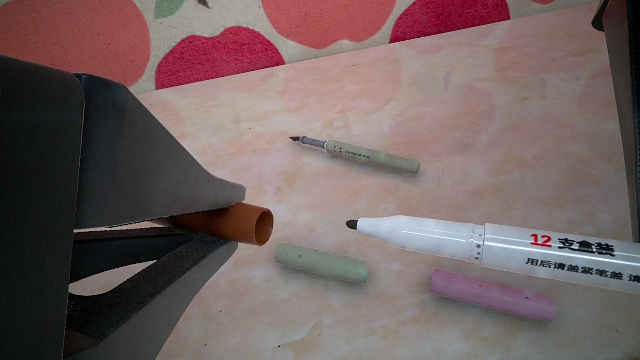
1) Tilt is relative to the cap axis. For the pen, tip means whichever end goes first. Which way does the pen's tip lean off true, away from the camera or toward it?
Toward
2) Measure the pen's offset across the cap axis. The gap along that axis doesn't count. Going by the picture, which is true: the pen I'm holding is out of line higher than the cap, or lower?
higher
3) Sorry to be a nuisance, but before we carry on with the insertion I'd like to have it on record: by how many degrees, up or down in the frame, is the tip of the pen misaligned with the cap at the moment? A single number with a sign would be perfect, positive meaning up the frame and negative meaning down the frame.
-2°
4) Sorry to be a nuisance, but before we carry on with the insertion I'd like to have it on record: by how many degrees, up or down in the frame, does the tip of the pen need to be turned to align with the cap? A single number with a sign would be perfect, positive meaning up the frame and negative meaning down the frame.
+2°
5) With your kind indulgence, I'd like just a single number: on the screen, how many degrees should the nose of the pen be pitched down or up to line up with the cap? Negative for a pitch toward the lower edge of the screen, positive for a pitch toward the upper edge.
+2°
